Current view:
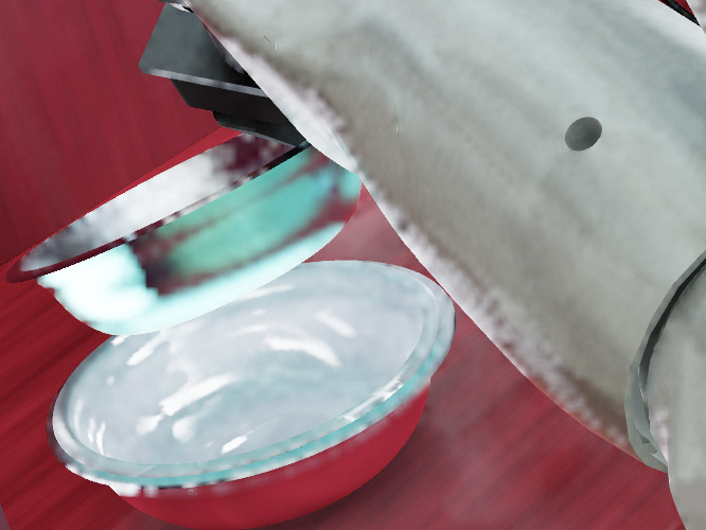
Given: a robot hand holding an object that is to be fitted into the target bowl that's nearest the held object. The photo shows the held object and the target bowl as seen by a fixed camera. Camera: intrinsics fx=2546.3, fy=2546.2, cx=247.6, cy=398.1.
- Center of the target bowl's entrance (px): x=243, y=360
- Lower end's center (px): x=236, y=280
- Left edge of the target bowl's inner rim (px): x=68, y=419
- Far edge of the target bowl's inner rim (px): x=219, y=287
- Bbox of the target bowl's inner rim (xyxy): [68, 268, 421, 463]
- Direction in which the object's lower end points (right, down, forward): [0.44, 0.87, 0.19]
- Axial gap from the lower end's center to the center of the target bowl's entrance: 38.0 mm
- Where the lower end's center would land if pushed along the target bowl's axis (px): x=261, y=355
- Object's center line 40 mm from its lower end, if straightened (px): x=209, y=199

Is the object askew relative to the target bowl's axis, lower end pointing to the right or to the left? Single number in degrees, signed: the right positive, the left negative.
8

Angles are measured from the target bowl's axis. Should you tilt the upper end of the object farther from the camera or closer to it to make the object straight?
closer

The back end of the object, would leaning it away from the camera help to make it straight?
No
